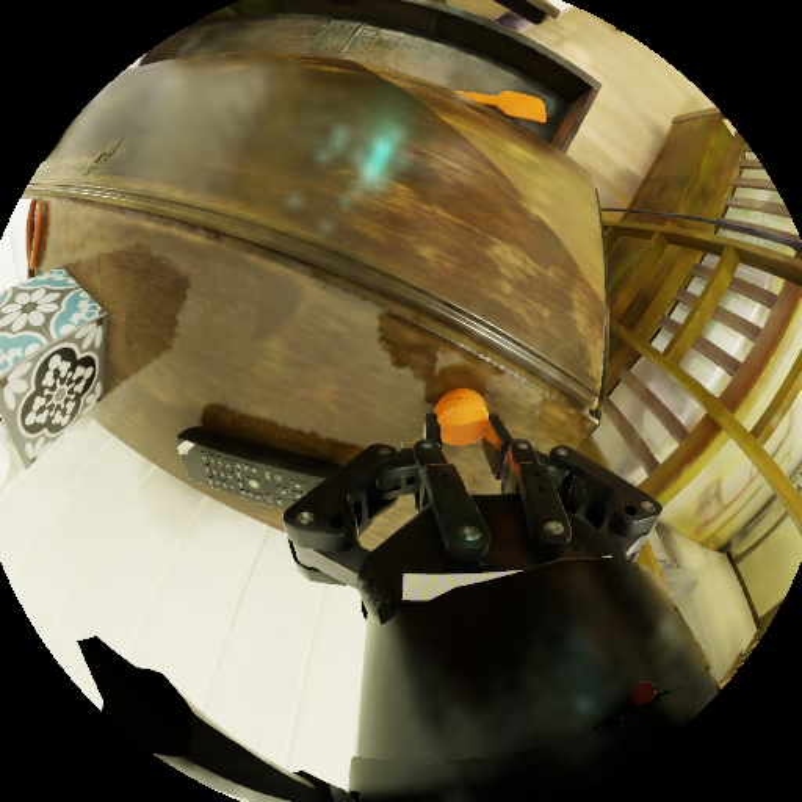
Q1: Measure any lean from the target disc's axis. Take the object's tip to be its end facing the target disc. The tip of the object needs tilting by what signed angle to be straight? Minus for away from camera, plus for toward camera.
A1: -8°
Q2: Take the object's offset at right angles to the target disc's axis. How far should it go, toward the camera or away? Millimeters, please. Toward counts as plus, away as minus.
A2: -3.7 mm
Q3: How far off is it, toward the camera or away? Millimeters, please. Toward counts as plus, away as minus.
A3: +3.7 mm
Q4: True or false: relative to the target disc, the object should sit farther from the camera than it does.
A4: True
